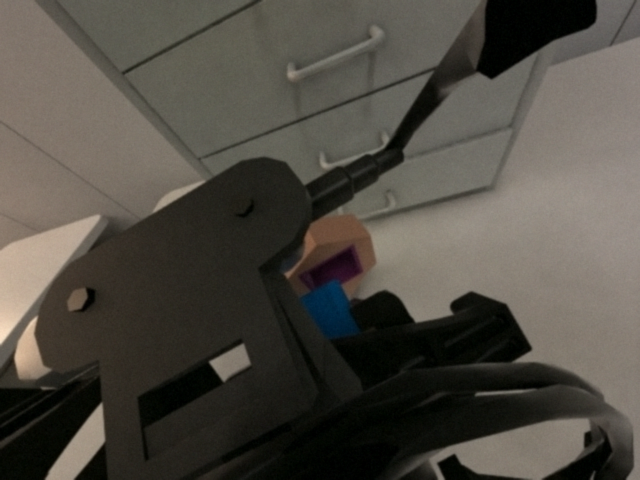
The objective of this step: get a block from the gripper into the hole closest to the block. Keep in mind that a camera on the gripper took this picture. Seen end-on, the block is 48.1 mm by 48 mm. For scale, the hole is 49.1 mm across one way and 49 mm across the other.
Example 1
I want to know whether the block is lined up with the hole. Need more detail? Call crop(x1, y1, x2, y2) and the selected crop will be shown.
crop(160, 190, 370, 400)
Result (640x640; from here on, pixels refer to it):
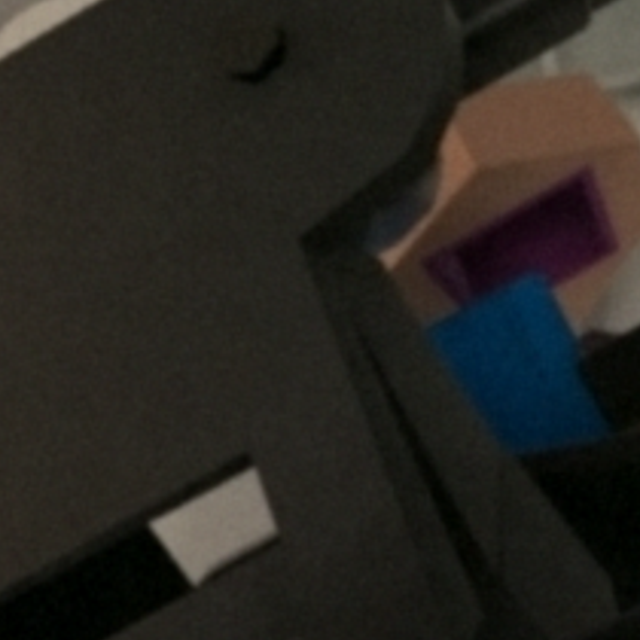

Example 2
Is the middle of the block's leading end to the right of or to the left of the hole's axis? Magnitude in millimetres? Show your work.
Leading end at (477, 337), hole at (530, 256)
Gap along the axis ≈ 19.3 mm
Pushed straight in, it lands at (453, 284)
Its miss has a component of 81.2 px left
Scale that way ≈ 3.19 px/mm
Offset = 81.2 / 3.19 = 25.5 mm
Answer: left, 25.5 mm

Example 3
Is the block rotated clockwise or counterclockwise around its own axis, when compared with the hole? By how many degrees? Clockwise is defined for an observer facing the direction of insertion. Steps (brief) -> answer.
Across its leading end, its midline runs from (402, 375) to (550, 299)
Matched to the hole, that would run from (404, 377) to (549, 296)
So it's rolled about 5° clockwise
Answer: clockwise, 5°

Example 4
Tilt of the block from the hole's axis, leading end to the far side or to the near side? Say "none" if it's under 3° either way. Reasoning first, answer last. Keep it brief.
If it were straight, the block would be seen about 64° from end-on
It's seen about 69° from end-on
Its tail end leans 69 - 64 = 5° to the far side, so its leading end points to the near side
Answer: near side
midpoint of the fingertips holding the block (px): (512, 413)
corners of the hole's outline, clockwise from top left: (434, 262), (581, 177), (609, 251), (487, 321)
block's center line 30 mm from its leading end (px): (521, 437)
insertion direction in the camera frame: [-0.39, -0.67, 0.64]
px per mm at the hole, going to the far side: 1.6
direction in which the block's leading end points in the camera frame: [-0.40, -0.72, 0.57]
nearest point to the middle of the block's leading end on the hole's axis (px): (557, 305)
